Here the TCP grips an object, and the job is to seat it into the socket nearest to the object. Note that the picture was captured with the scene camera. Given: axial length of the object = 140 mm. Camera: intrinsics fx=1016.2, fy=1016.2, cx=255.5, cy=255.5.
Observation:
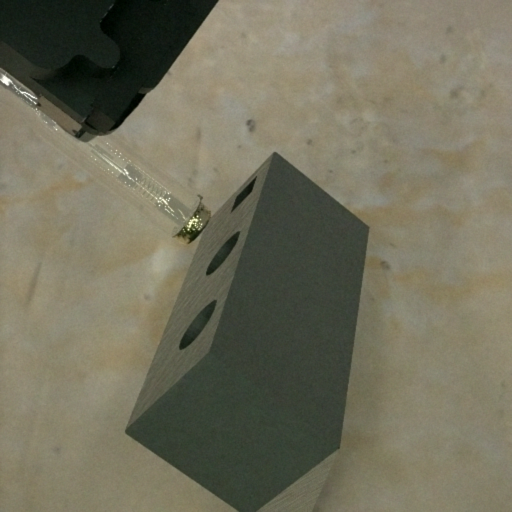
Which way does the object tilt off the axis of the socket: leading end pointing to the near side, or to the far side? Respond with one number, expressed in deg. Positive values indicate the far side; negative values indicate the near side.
1
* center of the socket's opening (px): (223, 253)
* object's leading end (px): (201, 230)
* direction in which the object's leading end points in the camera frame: [0.77, 0.59, 0.25]
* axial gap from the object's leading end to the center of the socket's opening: 9.6 mm
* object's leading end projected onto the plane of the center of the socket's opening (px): (226, 249)
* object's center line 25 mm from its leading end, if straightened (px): (132, 177)
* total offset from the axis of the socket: 1.6 mm
